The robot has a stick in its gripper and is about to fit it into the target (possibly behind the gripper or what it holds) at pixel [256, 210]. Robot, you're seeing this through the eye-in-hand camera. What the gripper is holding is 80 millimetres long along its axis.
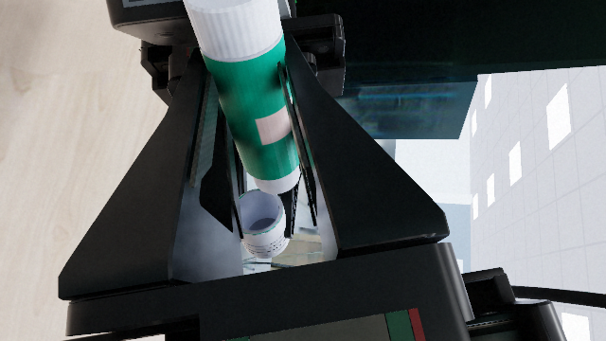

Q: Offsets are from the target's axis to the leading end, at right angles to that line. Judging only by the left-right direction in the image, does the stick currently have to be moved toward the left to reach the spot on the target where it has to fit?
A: Yes
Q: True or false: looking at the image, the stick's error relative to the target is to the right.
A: True
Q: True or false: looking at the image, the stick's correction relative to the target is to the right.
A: False
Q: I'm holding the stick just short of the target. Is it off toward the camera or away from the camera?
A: It's off away from the camera.
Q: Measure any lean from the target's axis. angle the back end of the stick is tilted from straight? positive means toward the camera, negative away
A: -2°
